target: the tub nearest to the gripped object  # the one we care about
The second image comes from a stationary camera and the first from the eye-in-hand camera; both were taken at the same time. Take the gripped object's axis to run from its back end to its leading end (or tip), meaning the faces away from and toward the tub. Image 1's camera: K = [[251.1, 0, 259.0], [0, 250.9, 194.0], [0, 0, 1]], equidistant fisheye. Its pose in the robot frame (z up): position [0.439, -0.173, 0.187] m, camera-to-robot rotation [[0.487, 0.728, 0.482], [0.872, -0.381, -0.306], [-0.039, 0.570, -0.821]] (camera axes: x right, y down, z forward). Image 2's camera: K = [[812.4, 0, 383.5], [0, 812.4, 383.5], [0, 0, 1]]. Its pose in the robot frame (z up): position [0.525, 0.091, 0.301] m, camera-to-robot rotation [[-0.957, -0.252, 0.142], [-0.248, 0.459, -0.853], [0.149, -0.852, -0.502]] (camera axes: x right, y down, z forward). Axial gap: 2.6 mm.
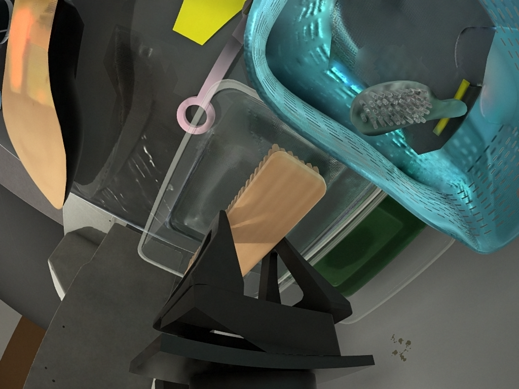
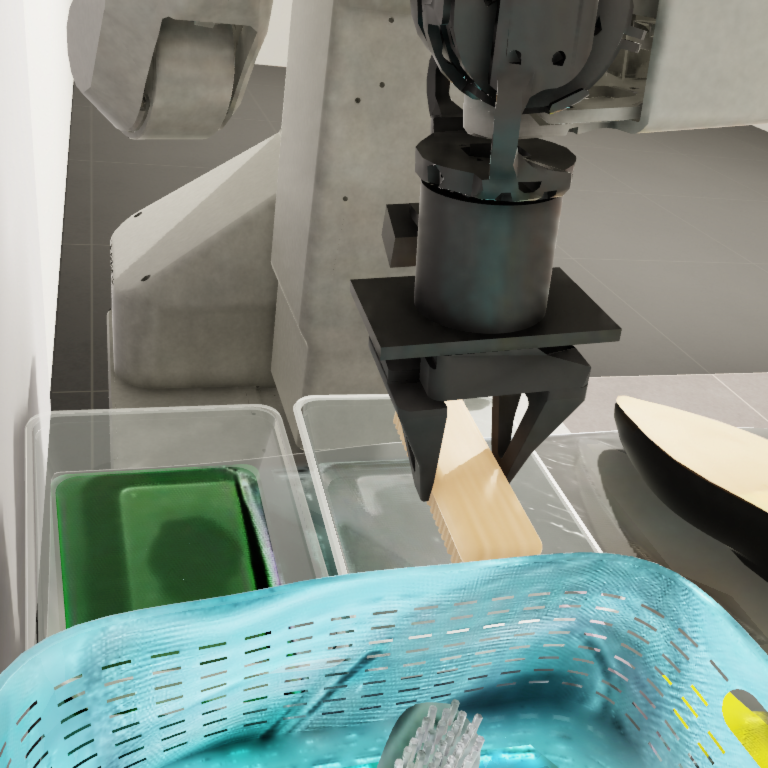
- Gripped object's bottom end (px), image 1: [243, 222]
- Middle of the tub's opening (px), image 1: [241, 227]
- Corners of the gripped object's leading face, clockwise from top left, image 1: [276, 139], [319, 167], [222, 275], [189, 260]
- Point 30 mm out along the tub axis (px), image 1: [237, 257]
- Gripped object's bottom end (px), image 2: [453, 494]
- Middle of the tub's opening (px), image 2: [444, 489]
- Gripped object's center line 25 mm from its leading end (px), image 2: [464, 455]
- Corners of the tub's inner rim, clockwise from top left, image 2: [296, 395], [495, 395], [639, 613], [365, 638]
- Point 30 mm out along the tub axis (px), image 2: [455, 442]
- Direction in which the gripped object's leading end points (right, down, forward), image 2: [-0.17, 0.85, 0.51]
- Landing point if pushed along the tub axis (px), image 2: [452, 498]
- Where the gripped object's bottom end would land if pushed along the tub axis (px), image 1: [243, 220]
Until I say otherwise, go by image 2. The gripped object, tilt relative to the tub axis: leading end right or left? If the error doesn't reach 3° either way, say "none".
none
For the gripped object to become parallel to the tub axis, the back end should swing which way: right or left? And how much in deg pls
Left, 1.3°
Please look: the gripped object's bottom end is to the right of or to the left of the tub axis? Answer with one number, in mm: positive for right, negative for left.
4.8
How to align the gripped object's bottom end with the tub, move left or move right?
Left
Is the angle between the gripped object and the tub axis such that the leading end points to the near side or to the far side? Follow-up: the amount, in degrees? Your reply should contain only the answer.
Far side, 0.2°
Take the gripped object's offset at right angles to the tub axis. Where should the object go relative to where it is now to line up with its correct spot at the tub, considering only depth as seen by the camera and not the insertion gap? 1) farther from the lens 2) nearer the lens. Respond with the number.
1
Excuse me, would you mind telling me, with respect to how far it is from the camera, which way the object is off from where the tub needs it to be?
Too near the camera
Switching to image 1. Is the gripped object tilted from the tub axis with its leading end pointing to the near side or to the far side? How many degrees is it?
Far side, 1.1°
